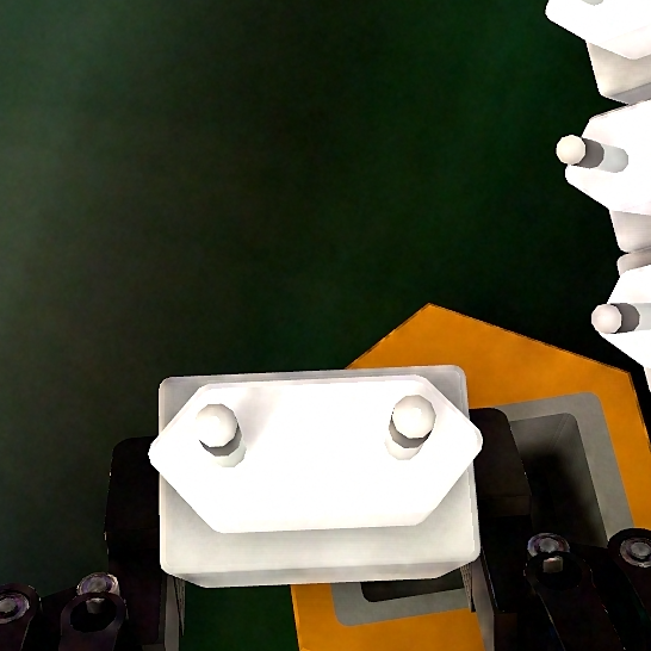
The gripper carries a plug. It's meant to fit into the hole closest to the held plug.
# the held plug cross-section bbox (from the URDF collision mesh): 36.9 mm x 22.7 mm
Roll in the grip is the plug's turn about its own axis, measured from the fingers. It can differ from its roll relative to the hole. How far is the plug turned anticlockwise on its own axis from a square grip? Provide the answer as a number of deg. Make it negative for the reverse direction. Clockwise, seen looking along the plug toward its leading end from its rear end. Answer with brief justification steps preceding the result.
Across its leading end, its midline runs from [196, 510] to [437, 499]
Square in the fingers, that would run from [196, 515] to [437, 494]
So it's rolled about 3° clockwise
Final answer: -3

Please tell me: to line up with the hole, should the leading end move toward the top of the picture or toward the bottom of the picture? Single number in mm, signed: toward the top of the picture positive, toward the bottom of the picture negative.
0.9

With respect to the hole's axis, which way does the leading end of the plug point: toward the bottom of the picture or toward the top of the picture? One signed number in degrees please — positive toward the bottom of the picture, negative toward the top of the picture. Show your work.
Leading end at [316, 504]
50 mm back along its center line: [315, 465]
If it were straight, that would be at [305, 402]
The difference has a component of 60.9 px toward the bottom of the picture
At about 8.36 px/mm, that's 60.9 / 8.36 = 7.3 mm
Its rear end leans asin(7.3 / 50) = 8° that way, so its leading end points toward the top of the picture
Final answer: -8

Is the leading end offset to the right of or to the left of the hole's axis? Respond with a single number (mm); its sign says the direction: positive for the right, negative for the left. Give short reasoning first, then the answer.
Leading end at [316, 504], hole at [472, 504]
Gap along the axis ≈ 4.7 mm
Pushed straight in, it lands at [317, 512]
Its miss has a component of 155.0 px to the left
Scale that way ≈ 6.45 px/mm
Offset = 155.0 / 6.45 = 24.0 mm
Final answer: -24.0

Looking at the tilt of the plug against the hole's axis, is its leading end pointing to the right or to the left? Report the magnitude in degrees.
1 degree left

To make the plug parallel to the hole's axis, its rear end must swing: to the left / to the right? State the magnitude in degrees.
1 degree left

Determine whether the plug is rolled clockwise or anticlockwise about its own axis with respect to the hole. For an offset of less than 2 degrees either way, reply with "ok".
clockwise

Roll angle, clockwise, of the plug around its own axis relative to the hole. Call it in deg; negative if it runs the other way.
6

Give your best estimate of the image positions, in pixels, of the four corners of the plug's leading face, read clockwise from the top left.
[194, 434], [431, 424], [444, 578], [197, 588]

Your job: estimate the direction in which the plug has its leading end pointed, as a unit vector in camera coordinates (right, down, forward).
[0.03, 0.35, 0.94]

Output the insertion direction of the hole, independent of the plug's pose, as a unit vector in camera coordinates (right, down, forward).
[0.05, 0.48, 0.88]
